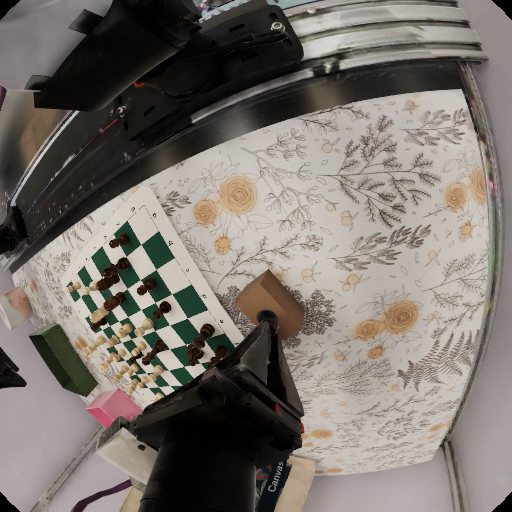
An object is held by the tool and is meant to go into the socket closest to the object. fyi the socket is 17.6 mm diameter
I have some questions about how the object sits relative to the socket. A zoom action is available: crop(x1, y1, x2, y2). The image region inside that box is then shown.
crop(230, 280, 330, 380)
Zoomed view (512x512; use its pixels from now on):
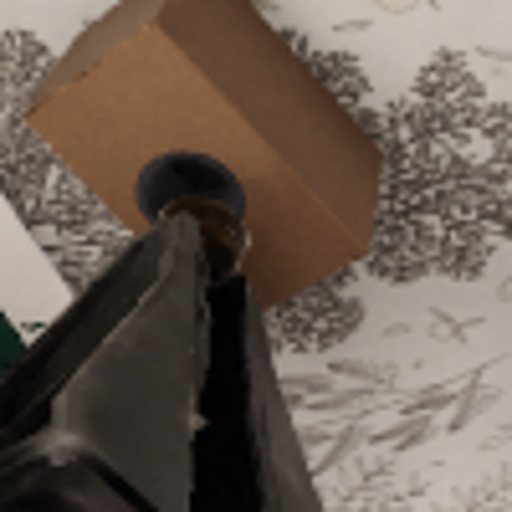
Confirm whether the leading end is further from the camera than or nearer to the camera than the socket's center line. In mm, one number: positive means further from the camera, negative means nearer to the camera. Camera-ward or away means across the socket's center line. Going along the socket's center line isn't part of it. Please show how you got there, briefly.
Leading end at (203, 230), socket at (190, 198)
Gap along the axis ≈ 16.6 mm
Pushed straight in, it lands at (222, 179)
Its miss has a component of 29.2 px nearer to the camera
Scale that way ≈ 4.31 px/mm
Offset = 29.2 / 4.31 = 6.8 mm
Answer: -6.8
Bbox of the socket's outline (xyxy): [144, 159, 236, 236]
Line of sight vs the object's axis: 47 degrees
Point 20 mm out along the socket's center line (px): (165, 260)
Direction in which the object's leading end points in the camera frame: [0.33, -0.45, 0.83]
